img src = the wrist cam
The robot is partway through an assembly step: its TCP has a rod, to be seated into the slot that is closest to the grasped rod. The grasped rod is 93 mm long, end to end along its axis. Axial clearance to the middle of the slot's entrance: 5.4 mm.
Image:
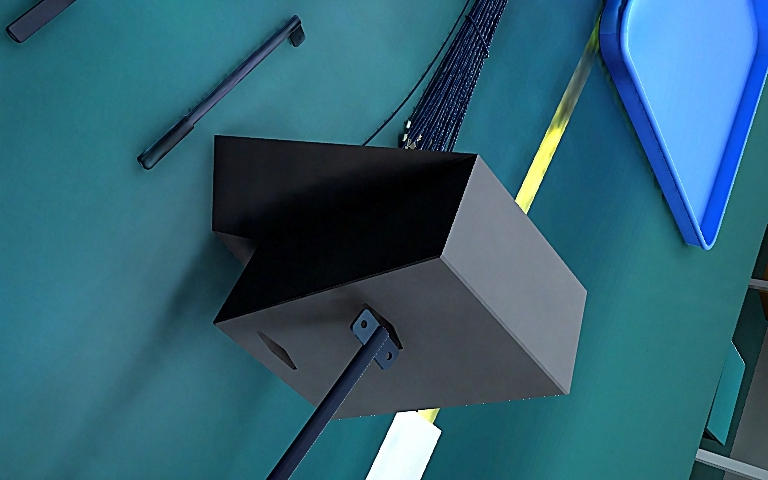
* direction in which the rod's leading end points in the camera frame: [0.53, -0.69, 0.50]
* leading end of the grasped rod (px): x=383, y=329
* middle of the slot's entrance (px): x=383, y=326
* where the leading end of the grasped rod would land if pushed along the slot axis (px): x=389, y=314
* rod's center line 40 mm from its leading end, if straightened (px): x=329, y=465
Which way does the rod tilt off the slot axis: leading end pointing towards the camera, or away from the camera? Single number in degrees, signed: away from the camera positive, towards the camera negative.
-6.9
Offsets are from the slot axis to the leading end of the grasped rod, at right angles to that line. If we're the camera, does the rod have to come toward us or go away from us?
away from us
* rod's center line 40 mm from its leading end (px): x=295, y=452
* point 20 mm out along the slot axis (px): x=360, y=386
